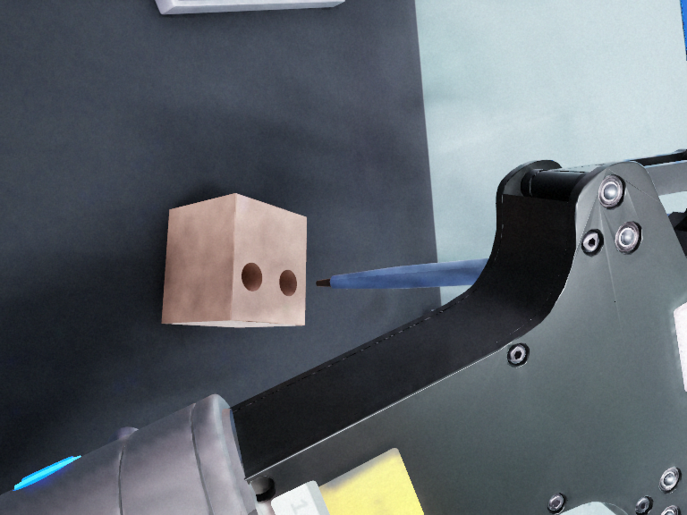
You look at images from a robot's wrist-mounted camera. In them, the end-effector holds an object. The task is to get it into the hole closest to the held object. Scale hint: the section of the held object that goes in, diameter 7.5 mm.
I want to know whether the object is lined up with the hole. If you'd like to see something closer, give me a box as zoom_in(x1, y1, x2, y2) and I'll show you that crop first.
zoom_in(250, 200, 380, 330)
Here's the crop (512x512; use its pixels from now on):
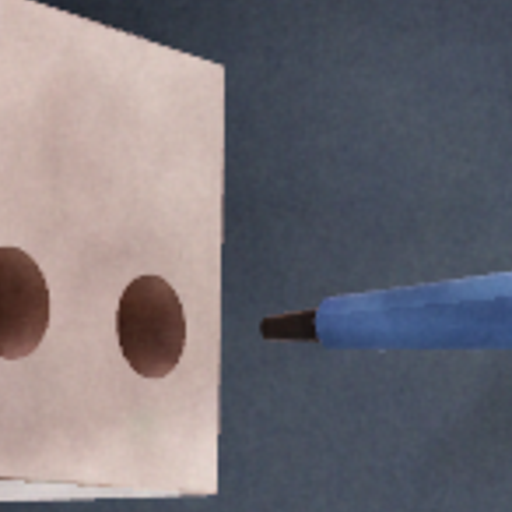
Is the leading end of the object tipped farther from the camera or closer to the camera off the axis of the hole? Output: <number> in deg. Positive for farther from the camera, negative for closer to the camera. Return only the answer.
1
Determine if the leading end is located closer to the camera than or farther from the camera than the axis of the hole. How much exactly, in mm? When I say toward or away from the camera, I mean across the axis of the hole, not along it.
2 mm closer
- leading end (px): [267, 328]
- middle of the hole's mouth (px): [151, 326]
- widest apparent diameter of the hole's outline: 105 px
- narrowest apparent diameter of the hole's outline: 69 px
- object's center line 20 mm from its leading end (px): [416, 317]
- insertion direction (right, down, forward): [-0.82, 0.10, 0.57]
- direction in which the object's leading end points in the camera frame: [-0.81, 0.09, 0.58]
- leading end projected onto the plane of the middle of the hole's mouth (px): [139, 340]
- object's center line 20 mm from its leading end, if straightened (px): [417, 315]
